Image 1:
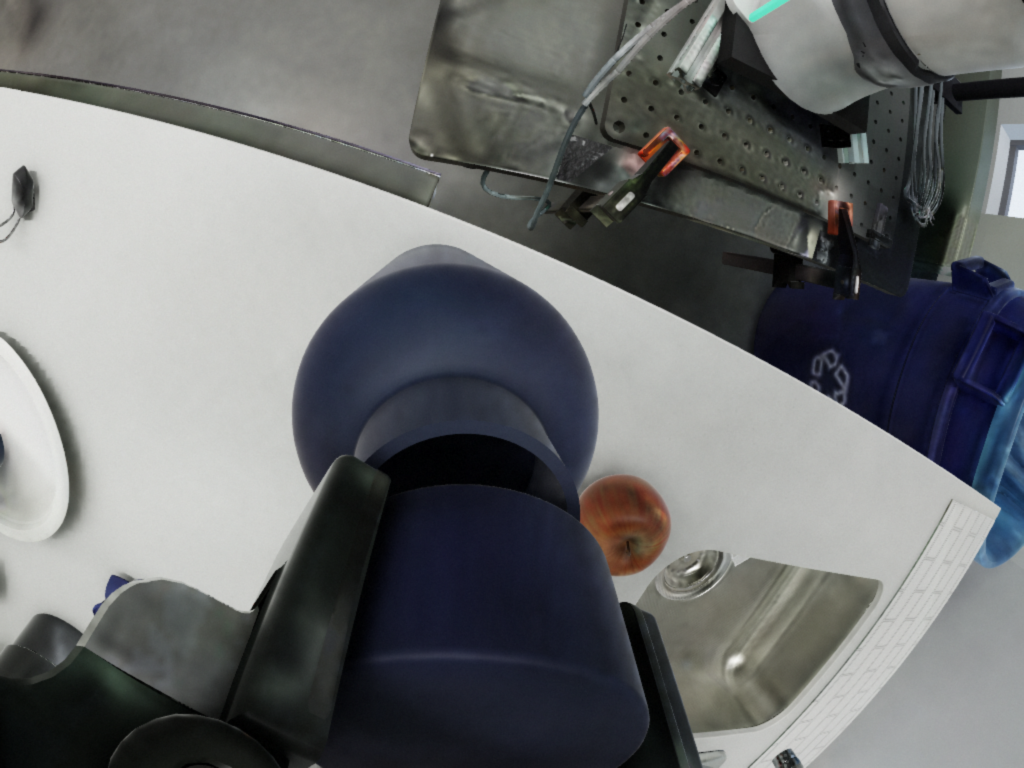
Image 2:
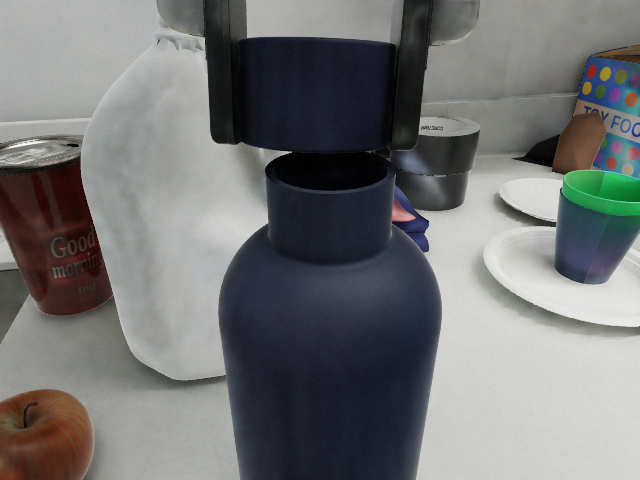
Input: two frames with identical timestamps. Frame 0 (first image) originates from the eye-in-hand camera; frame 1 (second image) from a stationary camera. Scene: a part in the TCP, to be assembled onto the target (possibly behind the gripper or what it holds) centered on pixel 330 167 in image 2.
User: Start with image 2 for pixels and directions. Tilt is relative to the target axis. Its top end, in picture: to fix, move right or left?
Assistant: left
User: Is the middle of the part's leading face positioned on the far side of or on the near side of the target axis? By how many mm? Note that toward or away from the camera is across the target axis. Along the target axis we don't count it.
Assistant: far side, 6.5 mm
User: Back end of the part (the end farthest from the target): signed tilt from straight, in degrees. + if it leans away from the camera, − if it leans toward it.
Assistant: 9°
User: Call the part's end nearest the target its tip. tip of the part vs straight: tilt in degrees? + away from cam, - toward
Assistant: -9°
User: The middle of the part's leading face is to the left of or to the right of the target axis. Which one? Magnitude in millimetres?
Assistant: left, 4.3 mm
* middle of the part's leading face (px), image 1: [466, 595]
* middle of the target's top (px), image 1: [462, 533]
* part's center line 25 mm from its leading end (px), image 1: [463, 746]
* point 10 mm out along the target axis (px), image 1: [468, 574]
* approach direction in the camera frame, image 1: [-0.17, -0.30, 0.94]
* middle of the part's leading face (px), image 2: [315, 141]
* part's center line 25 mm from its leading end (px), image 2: [317, 47]
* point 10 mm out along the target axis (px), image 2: [330, 132]
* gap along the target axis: 5.5 mm
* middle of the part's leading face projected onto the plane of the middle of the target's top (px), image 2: [315, 160]
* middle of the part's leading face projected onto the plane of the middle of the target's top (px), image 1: [462, 572]
